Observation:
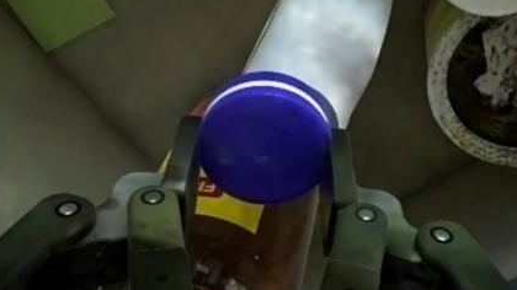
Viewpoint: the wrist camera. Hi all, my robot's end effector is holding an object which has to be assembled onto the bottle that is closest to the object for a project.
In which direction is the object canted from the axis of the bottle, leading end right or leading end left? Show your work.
Leading end at (267, 126)
10 mm back along its center line: (265, 144)
If it were straight, that would be at (261, 143)
The difference has a component of 3.9 px right
At about 3.29 px/mm, that's 3.9 / 3.29 = 1.2 mm
Its rear end leans asin(1.2 / 10) = 7° that way, so its leading end points left
So: left

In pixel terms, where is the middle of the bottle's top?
(288, 125)

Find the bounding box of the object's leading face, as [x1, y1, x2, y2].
[204, 70, 330, 178]

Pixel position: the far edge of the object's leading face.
(251, 176)

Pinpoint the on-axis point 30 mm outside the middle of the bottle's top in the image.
(271, 179)

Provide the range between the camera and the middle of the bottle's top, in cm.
21.0 cm

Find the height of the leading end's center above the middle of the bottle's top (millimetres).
4.3 mm

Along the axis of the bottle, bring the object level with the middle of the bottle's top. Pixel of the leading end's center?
(270, 120)

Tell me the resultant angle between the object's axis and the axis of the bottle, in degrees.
7°
